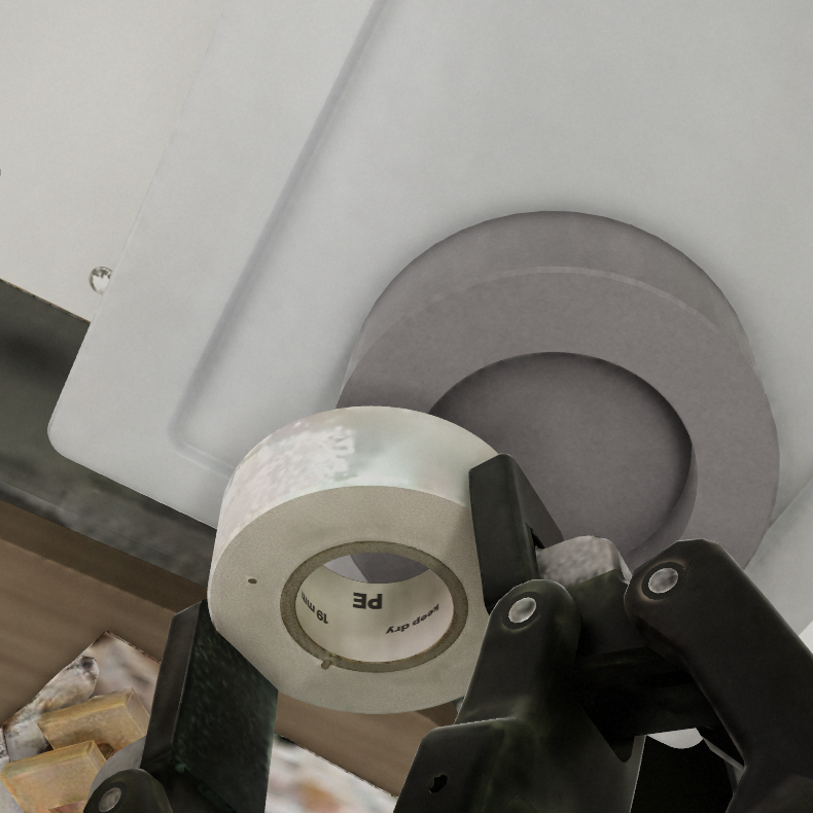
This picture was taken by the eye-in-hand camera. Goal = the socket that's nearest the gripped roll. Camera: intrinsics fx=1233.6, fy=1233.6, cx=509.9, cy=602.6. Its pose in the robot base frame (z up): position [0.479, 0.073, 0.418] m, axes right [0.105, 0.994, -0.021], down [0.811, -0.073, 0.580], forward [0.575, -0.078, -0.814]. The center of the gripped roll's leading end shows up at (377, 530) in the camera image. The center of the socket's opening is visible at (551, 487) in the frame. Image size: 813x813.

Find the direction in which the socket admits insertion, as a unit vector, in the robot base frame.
[0.00, 0.00, -1.00]

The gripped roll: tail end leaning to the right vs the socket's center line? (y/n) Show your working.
Leading end at (377, 530)
20 mm back along its center line: (374, 610)
If it were straight, that would be at (364, 595)
The difference has a component of 11.2 px to the right
At about 6.09 px/mm, that's 11.2 / 6.09 = 1.8 mm
Its tail end leans asin(1.8 / 20) = 5° that way, so its leading end points to the left
Answer: yes

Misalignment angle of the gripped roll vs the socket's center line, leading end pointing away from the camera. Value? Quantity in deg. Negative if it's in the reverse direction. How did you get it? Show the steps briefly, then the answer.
If it were straight, the gripped roll would be seen about 33° from end-on
It's seen about 42° from end-on
Its tail end leans 42 - 33 = 9° further from the camera, so its leading end points nearer to the camera
Answer: -9

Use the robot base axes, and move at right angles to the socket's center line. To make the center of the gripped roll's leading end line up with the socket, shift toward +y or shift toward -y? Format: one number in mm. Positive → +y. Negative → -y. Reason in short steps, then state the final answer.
Move to the right ≈ 31.8 mm, along [0.20, 0.98, 0.00]
Move further from the camera ≈ 5.1 mm, along [0.98, -0.20, 0.00]
y: 31.8 × 0.98 + 5.1 × -0.2 = 30.1 mm
Answer: 30.1

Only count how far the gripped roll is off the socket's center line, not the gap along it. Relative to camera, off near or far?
Near

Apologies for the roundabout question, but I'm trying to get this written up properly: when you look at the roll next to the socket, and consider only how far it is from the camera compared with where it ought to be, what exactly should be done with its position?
Move it farther from the camera
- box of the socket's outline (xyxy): [406, 351, 697, 605]
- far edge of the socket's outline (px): (535, 604)
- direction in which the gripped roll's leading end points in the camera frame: [-0.05, -0.71, 0.71]
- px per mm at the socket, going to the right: 5.0
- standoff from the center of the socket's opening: 30.0 mm
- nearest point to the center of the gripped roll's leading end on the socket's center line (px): (552, 571)
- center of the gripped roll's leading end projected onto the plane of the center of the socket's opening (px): (394, 449)
